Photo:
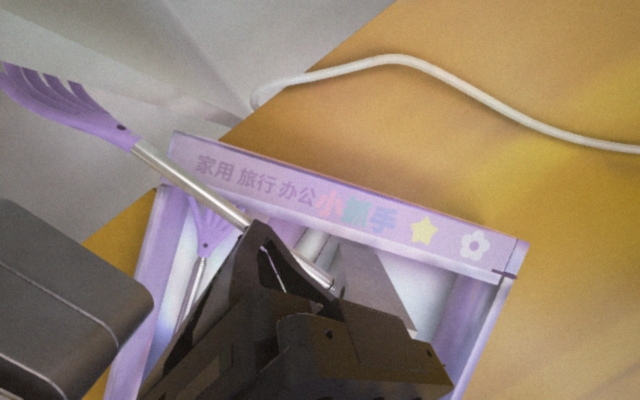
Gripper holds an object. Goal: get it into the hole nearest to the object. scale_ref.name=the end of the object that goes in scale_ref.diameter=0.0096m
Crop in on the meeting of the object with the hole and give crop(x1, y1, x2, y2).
crop(280, 240, 380, 340)
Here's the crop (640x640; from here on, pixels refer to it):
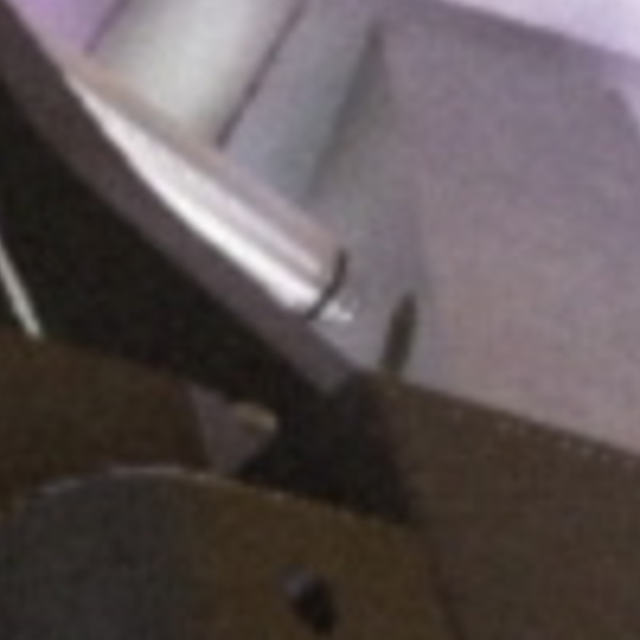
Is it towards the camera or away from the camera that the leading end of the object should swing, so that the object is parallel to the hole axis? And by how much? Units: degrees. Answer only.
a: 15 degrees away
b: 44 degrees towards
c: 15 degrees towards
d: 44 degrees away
c
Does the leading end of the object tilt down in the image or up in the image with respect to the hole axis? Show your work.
Leading end at (353, 309)
20 mm back along its center line: (201, 201)
If it were straight, that would be at (166, 248)
The difference has a component of 54.3 px up in the image
At about 10.43 px/mm, that's 54.3 / 10.43 = 5.2 mm
Its back end leans asin(5.2 / 20) = 15° that way, so its leading end points down in the image
Answer: down
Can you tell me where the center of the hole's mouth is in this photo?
(397, 346)
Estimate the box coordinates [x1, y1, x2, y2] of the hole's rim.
[377, 291, 416, 402]
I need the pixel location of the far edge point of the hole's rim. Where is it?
(384, 342)
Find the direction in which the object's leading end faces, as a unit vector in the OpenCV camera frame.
[0.76, 0.60, 0.23]
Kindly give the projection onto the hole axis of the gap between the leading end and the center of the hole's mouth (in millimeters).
5.3 mm
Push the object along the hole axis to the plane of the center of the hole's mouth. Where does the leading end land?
(402, 325)
